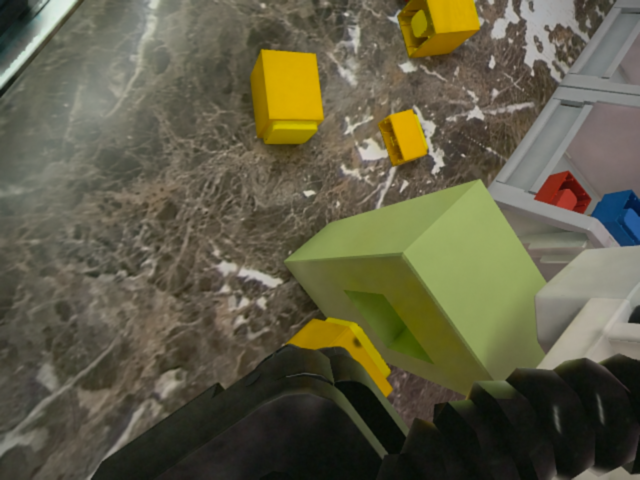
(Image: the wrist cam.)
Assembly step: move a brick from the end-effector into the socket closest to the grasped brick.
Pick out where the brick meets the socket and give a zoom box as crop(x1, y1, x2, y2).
crop(270, 220, 450, 400)
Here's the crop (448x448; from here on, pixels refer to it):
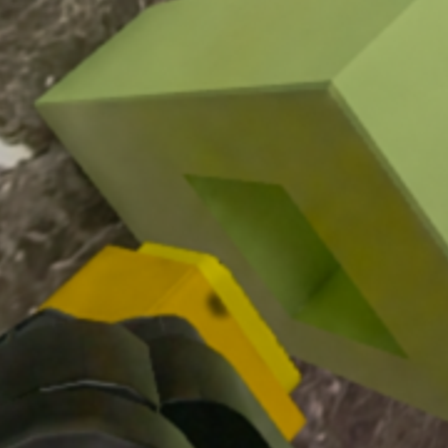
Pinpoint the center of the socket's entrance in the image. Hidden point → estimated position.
[287, 259]
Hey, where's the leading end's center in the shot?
[219, 308]
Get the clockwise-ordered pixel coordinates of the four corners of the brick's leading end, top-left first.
[140, 239], [218, 255], [308, 384], [220, 352]
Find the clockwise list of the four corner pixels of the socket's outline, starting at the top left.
[181, 173], [281, 184], [411, 360], [291, 318]
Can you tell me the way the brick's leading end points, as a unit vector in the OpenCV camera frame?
[0.71, -0.58, 0.40]
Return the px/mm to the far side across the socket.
1.8
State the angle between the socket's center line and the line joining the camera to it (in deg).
72 deg
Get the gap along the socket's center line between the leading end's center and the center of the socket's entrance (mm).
14.8 mm
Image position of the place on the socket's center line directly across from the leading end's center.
[228, 319]
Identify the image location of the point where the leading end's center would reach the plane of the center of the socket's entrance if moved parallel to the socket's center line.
[278, 248]
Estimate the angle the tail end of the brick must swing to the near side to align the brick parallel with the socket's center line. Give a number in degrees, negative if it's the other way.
-4
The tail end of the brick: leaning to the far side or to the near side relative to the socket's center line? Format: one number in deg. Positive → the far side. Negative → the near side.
-4
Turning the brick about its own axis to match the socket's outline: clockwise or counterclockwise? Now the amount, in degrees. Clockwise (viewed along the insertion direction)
counterclockwise, 2 deg
